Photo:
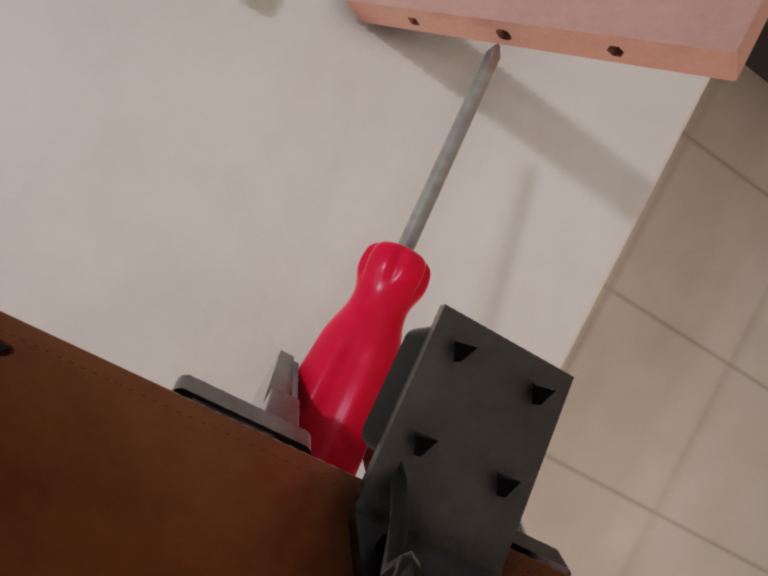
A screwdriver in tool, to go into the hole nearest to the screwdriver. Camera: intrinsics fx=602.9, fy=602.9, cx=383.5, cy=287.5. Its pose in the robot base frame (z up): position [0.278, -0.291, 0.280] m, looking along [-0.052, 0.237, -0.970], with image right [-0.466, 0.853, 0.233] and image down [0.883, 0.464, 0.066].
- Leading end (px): (497, 44)
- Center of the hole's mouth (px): (503, 34)
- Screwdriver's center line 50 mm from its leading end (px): (449, 151)
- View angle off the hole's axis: 62°
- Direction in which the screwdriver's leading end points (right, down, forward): [0.40, -0.87, 0.30]
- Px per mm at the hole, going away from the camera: 1.4
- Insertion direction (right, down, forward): [0.47, -0.88, 0.05]
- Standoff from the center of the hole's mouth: 5 mm
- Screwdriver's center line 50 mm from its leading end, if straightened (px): (436, 161)
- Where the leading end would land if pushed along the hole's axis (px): (504, 32)
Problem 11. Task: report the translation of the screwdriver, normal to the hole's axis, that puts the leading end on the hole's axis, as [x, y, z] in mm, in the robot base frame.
[0.0, 0.5, -1.9]
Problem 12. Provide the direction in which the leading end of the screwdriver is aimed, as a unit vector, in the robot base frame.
[-0.97, 0.01, -0.26]
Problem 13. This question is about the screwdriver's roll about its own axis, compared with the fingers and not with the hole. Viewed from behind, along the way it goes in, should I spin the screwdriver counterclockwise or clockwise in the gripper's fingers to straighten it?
counterclockwise
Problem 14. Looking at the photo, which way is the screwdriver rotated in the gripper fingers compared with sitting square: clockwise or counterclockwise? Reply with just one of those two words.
clockwise
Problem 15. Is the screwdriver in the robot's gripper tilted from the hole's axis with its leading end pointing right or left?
Left
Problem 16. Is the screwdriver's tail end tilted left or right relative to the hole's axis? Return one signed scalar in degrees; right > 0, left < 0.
3
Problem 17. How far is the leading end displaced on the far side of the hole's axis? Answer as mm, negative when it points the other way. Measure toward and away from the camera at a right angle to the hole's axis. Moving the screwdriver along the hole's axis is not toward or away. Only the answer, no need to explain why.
-2
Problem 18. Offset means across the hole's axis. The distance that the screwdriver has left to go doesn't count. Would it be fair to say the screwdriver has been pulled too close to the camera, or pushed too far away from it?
pulled
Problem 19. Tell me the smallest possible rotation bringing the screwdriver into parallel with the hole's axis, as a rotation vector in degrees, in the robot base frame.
[0, 15, 1]
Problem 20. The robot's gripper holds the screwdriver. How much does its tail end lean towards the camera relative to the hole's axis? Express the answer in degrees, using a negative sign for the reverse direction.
15
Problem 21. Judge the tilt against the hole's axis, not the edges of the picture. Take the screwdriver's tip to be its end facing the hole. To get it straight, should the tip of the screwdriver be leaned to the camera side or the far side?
Lean it 15° to the camera side.
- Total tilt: 15°
